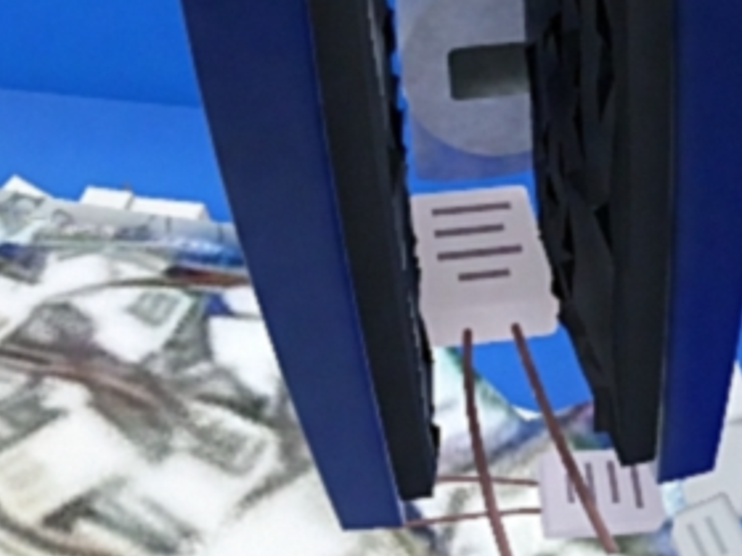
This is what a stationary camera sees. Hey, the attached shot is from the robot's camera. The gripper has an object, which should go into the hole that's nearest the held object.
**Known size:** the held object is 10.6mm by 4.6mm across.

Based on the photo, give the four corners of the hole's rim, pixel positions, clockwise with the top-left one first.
[446, 48], [559, 38], [558, 90], [450, 101]
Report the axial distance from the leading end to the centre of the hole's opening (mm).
21.0 mm
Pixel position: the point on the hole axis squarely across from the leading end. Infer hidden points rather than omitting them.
[540, 176]
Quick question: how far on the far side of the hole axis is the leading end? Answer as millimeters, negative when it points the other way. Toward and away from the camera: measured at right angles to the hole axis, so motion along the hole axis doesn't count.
1.3
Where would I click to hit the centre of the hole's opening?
[504, 70]
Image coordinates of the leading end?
[467, 206]
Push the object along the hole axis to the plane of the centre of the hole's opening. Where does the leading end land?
[447, 94]
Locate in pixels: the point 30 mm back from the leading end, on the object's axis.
[527, 503]
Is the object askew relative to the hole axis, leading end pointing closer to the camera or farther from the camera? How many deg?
Closer, 1°
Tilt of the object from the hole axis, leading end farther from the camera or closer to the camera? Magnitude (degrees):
Closer, 1°
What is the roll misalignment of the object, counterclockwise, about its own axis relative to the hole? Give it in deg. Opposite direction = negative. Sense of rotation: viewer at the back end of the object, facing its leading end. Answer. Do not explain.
-1
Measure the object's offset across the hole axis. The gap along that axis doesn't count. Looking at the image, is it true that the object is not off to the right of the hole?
Yes
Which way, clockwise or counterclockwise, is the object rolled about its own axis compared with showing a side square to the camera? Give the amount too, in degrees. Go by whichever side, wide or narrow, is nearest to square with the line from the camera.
Clockwise, 6°
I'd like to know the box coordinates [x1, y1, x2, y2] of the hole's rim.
[446, 38, 559, 101]
